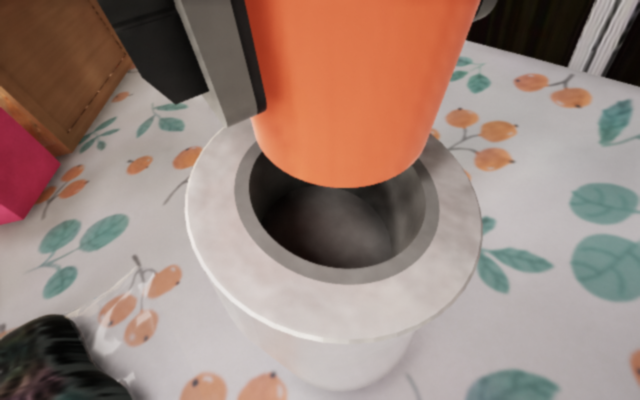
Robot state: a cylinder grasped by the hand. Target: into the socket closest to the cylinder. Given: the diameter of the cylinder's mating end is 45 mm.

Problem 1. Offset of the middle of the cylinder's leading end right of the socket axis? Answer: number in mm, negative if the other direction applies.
-3.5

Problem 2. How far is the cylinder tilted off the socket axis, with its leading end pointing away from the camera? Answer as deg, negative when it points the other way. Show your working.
If it were straight, the cylinder would be seen about 50° from end-on
It's seen about 48° from end-on
Its tail end leans 50 - 48 = 2° toward the camera, so its leading end points away from the camera
Answer: +2

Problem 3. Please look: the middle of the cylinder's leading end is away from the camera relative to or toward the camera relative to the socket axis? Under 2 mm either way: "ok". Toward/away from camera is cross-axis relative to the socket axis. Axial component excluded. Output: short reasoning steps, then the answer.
Leading end at [339, 122], socket at [338, 184]
Gap along the axis ≈ 12.0 mm
Pushed straight in, it lands at [333, 153]
Its miss has a component of 28.9 px away from the camera
Scale that way ≈ 2.66 px/mm
Offset = 28.9 / 2.66 = 10.9 mm
Answer: Away

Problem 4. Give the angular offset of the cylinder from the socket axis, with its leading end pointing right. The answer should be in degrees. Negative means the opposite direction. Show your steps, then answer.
Leading end at [339, 122]
20 mm back along its center line: [342, 47]
If it were straight, that would be at [353, 47]
The difference has a component of 11.2 px left
At about 4.83 px/mm, that's 11.2 / 4.83 = 2.3 mm
Its tail end leans asin(2.3 / 20) = 7° that way, so its leading end points right
Answer: +7

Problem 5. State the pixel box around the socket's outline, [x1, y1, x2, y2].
[248, 124, 425, 268]

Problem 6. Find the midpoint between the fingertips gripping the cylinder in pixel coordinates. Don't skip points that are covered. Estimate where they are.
[344, 20]

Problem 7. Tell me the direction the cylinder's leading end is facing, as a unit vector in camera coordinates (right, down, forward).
[0.02, 0.55, 0.83]

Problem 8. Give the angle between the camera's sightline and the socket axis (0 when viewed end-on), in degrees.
39 deg
